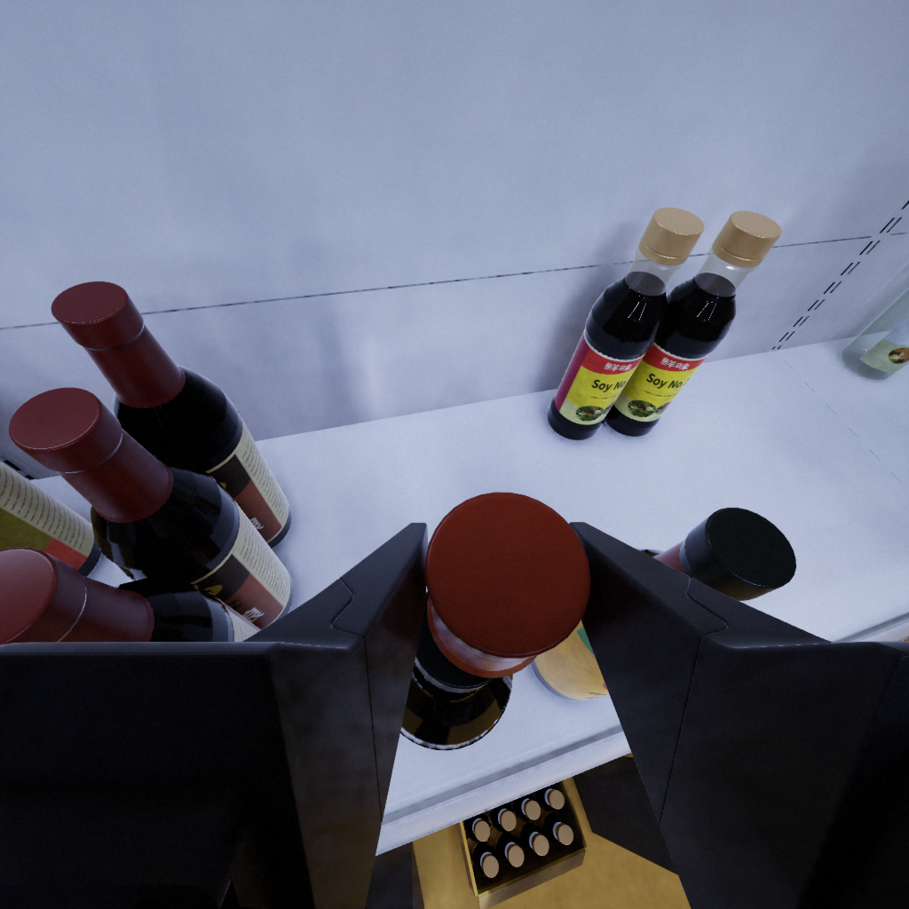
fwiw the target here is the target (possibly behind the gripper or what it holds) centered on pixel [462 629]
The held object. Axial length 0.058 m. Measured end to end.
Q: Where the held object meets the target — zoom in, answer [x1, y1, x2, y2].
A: [310, 440, 610, 740]
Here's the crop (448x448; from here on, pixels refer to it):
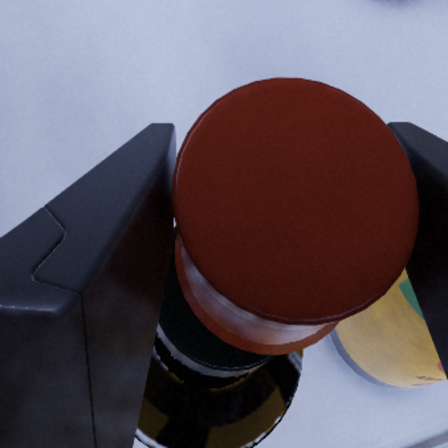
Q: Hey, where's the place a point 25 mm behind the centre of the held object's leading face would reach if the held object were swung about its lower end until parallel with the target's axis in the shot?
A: (287, 216)
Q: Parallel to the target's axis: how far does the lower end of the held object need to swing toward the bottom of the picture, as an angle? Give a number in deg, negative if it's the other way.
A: 5
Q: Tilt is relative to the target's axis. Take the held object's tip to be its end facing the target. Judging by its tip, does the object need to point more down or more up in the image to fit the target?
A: down
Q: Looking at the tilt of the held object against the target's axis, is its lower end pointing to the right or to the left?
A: Right
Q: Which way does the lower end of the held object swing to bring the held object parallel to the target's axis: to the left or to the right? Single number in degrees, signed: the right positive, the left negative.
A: -5
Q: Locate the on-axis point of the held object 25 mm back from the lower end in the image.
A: (275, 229)
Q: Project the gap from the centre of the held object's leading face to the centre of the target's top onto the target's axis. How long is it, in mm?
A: Can't tell exactly from nearly end-on: roughly 0 to 13 mm. A look from the side would help.
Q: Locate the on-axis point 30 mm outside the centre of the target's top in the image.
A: (244, 246)
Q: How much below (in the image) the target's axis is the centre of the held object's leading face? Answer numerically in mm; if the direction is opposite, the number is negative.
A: -5
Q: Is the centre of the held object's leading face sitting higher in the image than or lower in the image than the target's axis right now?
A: Higher
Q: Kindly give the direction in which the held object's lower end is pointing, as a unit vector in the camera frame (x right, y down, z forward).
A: [0.00, 0.47, 0.88]
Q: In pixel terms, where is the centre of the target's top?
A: (227, 283)
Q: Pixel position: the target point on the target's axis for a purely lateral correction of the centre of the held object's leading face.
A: (231, 276)
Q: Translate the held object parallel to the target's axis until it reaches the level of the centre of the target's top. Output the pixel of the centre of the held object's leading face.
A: (261, 259)
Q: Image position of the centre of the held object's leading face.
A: (266, 251)
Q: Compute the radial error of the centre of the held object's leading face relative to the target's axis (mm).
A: 9
